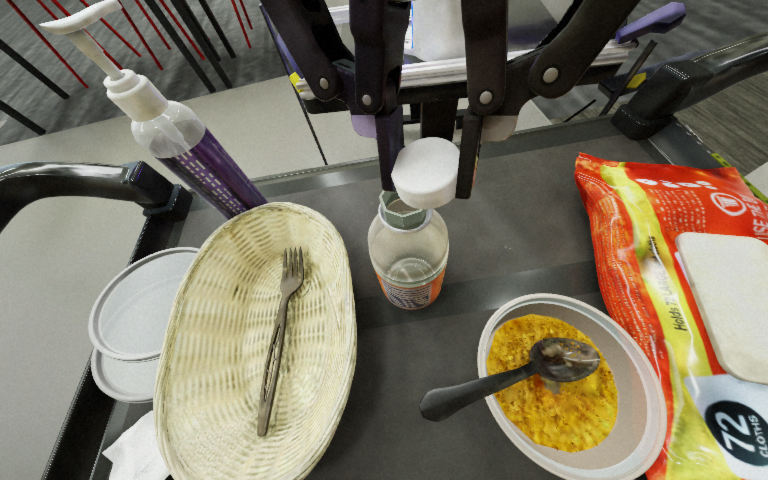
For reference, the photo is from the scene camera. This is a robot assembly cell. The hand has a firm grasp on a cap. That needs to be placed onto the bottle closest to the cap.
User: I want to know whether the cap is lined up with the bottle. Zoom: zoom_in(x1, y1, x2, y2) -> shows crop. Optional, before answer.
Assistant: zoom_in(320, 120, 510, 310)
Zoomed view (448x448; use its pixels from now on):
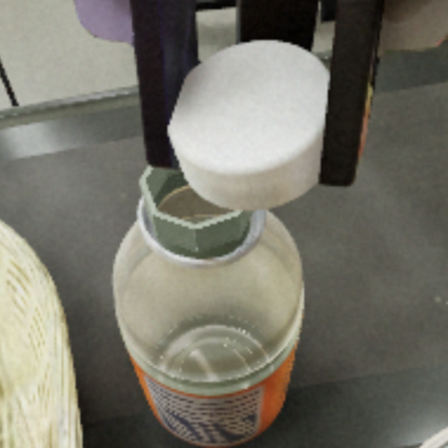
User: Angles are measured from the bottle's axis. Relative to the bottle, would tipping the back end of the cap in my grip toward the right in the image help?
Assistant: Yes
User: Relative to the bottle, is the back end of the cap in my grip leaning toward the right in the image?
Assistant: No
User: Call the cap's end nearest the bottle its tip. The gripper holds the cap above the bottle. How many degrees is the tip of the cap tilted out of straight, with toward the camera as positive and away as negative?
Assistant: -4°
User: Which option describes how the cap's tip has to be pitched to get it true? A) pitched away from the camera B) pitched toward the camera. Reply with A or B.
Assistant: B
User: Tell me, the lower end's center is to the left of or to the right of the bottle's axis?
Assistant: Right
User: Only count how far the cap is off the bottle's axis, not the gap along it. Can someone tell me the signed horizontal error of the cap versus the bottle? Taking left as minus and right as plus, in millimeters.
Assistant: +13.3 mm
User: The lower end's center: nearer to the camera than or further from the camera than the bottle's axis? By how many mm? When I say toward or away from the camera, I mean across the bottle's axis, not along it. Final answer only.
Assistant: Nearer, 0.8 mm
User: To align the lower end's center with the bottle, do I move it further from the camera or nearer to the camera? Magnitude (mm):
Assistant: Further, 0.8 mm
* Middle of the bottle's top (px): (198, 179)
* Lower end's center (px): (256, 144)
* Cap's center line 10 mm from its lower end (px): (249, 114)
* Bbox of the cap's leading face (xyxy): [181, 83, 337, 211]
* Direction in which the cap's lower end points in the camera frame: [0.29, 0.41, 0.86]
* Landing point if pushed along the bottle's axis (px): (253, 181)
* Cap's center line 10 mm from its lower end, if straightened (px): (258, 111)
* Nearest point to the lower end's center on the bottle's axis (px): (196, 143)
